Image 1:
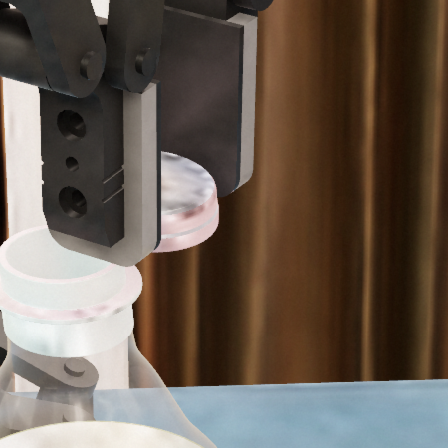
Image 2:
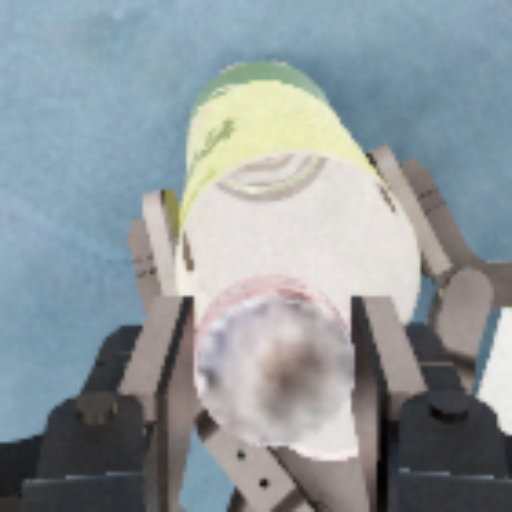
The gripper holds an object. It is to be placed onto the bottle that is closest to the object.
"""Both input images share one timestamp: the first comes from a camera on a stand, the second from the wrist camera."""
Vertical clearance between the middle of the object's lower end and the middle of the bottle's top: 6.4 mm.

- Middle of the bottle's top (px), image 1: [60, 251]
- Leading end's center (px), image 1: [146, 216]
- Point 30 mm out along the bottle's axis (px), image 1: [56, 114]
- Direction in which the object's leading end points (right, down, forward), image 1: [-0.06, 0.87, 0.49]
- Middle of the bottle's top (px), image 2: [331, 400]
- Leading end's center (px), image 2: [272, 351]
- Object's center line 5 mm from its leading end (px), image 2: [272, 362]
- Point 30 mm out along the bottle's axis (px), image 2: [346, 500]
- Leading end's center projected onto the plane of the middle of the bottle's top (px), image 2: [271, 335]
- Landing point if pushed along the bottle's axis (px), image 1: [146, 245]

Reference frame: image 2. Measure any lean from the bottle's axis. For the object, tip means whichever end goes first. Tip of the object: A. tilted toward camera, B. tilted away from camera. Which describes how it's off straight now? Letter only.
B

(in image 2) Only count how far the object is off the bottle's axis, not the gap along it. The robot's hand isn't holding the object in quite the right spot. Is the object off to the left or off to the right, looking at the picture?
It's off to the left.

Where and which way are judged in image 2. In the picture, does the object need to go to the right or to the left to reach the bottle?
It needs to go to the right.

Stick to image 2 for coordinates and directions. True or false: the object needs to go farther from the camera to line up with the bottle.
True

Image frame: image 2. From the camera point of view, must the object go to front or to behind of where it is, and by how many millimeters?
To behind, 14 mm
